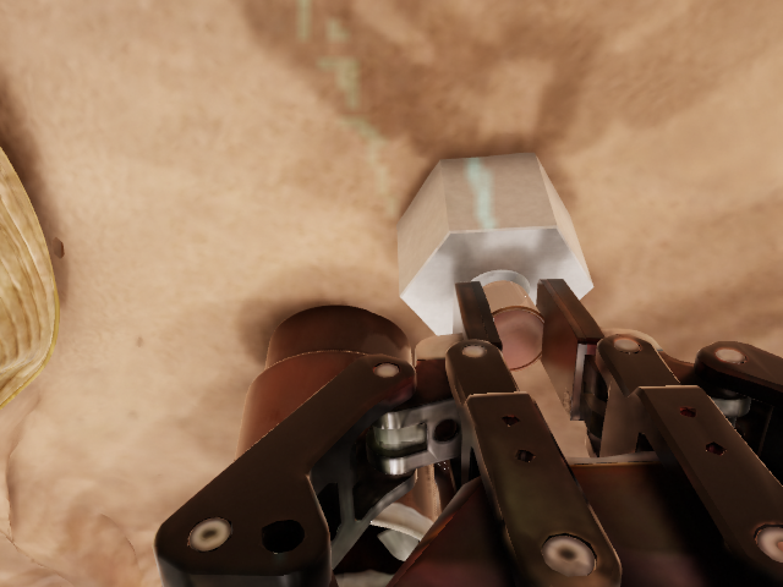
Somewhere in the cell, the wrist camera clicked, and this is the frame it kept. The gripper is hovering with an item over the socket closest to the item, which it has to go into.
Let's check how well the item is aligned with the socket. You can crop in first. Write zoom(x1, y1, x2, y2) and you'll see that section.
zoom(430, 230, 590, 390)
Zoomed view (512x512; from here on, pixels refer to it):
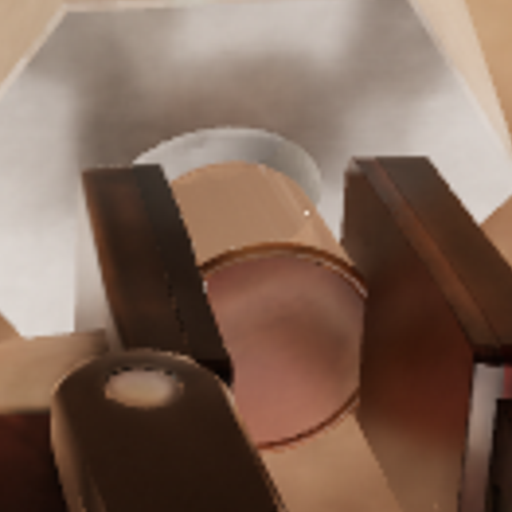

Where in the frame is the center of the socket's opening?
(214, 201)

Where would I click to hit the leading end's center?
(222, 247)

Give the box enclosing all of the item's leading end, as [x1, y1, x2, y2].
[124, 157, 319, 332]

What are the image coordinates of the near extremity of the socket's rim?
(200, 128)

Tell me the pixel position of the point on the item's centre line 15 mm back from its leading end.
(255, 324)

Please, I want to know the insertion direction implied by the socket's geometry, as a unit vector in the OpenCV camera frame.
[-0.02, -0.73, 0.68]

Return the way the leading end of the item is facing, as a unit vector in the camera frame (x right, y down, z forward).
[-0.03, -0.42, 0.91]

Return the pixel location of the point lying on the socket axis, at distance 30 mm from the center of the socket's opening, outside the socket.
(262, 462)

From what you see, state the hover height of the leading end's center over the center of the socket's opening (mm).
5.8 mm

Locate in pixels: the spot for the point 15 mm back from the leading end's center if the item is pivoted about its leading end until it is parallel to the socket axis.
(245, 375)

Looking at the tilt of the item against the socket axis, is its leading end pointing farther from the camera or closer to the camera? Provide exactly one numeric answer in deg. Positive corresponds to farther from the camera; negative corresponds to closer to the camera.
+22

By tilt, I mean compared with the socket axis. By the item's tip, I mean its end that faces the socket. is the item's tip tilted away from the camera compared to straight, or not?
yes
